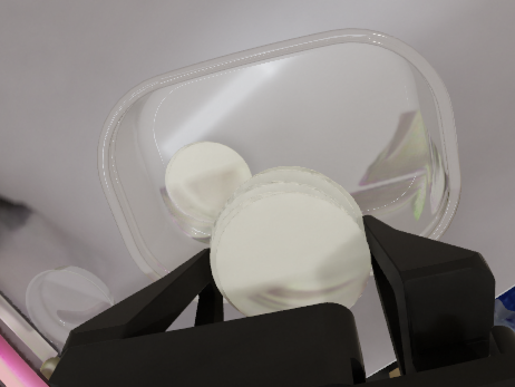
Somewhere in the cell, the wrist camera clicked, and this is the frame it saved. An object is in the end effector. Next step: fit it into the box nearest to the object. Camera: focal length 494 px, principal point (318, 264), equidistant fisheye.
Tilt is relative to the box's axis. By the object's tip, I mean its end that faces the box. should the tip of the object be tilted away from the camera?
no

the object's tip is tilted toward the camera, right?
no

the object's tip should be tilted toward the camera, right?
yes

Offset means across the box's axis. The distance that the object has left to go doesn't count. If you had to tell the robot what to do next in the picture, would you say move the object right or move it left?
I'd say move it left.

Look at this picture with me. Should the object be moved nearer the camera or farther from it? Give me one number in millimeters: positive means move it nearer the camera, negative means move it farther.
+17.2 mm

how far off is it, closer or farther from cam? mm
farther, 17.2 mm
